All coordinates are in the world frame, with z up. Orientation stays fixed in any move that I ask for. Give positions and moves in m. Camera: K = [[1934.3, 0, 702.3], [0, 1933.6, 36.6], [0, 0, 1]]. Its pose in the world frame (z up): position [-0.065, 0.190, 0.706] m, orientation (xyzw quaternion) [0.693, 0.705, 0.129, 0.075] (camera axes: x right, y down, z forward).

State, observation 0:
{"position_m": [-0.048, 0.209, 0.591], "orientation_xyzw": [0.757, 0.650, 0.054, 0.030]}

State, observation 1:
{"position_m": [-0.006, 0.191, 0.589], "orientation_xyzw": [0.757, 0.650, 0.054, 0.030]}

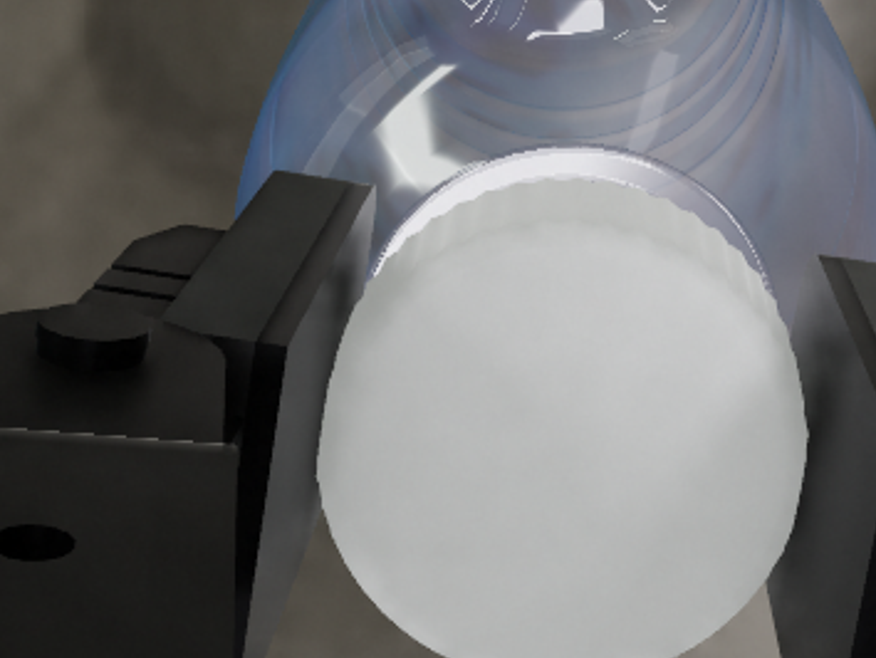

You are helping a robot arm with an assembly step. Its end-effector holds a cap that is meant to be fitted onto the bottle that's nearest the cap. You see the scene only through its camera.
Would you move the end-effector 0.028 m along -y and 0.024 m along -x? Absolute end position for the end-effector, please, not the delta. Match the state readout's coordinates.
[-0.030, 0.163, 0.589]

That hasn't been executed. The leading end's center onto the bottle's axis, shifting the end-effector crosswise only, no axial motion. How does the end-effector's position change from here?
[0.000, 0.000, 0.000]
